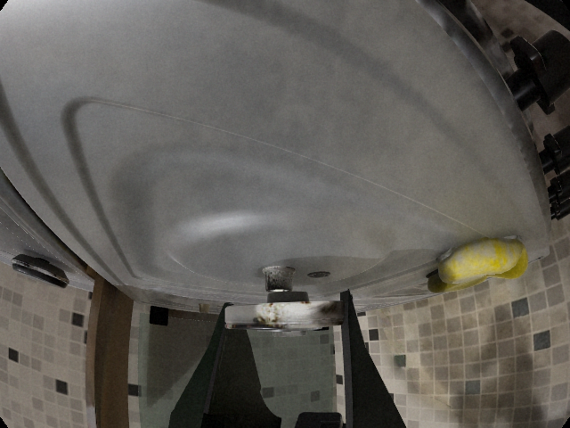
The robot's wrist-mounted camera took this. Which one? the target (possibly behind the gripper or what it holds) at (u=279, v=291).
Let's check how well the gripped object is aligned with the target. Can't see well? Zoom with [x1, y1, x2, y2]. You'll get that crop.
[240, 260, 340, 360]
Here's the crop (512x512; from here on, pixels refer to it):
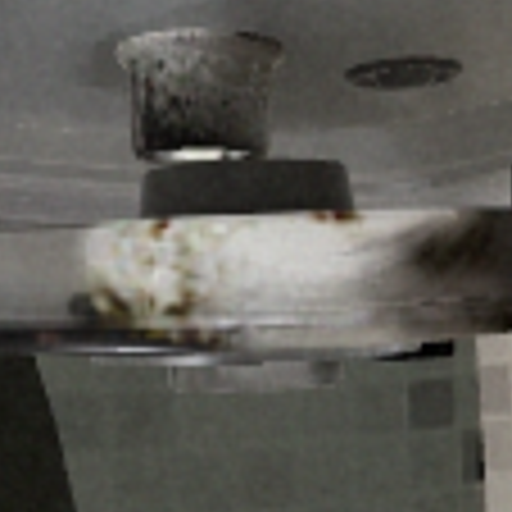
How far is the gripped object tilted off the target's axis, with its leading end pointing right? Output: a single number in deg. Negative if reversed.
-1
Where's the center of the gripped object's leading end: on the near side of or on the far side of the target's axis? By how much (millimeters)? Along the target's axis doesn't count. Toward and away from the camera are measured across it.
Can't tell exactly from this view: somewhere between 10 mm to the near side and 3 mm to the far side. A closer look or another angle would help.
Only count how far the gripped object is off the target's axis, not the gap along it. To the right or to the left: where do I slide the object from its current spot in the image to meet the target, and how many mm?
To the left, 5 mm
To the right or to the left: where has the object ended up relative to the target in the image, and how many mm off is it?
To the right, 5 mm
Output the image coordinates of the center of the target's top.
x=202, y=157
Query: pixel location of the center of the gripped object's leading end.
x=244, y=173
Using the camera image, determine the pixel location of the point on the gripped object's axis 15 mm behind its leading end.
x=250, y=312
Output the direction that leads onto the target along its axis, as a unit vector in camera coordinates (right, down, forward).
[-0.02, -0.89, 0.46]
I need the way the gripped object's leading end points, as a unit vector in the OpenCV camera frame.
[-0.04, -0.89, 0.45]
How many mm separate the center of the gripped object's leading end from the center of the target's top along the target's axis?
2 mm
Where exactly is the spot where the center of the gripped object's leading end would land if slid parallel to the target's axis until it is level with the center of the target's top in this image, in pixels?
x=244, y=152
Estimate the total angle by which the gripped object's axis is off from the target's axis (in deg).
1°
